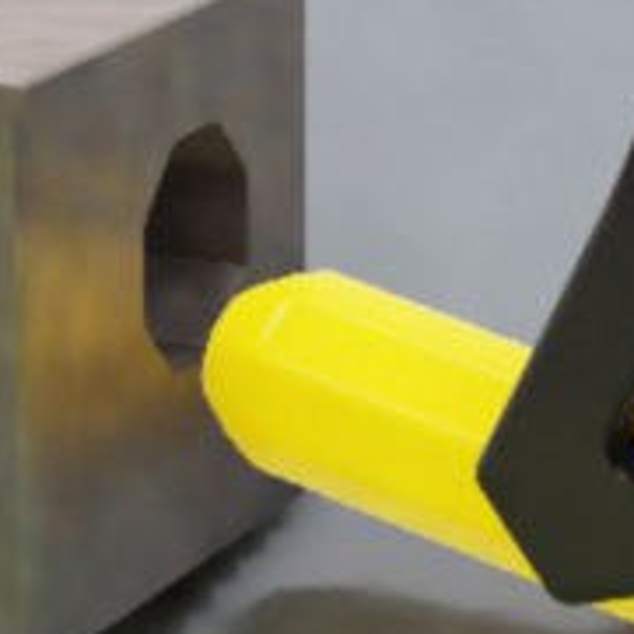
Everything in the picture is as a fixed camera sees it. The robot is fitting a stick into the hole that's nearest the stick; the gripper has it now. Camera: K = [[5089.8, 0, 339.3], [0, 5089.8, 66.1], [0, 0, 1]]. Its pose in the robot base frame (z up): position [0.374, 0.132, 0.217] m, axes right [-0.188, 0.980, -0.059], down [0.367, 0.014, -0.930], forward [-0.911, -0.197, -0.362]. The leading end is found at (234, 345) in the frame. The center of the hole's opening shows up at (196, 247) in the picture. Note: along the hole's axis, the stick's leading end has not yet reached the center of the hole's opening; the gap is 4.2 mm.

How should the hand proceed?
Swing the stick's rear end 12.8° toward the top of the picture and 2.9° away from the viewer, pivoting on its leading end. Shift the stick 8.4 mm toward the top of the picture and 1.7 mm toward the viewer. Then slide it straight in.
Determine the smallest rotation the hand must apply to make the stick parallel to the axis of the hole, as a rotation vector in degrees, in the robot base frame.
[10, -2, 8]
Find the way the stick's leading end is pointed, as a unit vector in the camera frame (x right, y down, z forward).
[-0.84, -0.31, 0.44]
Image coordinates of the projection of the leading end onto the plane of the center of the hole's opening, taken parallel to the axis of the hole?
(192, 339)
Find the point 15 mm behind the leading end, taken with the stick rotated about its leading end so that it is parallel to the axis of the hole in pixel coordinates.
(385, 364)
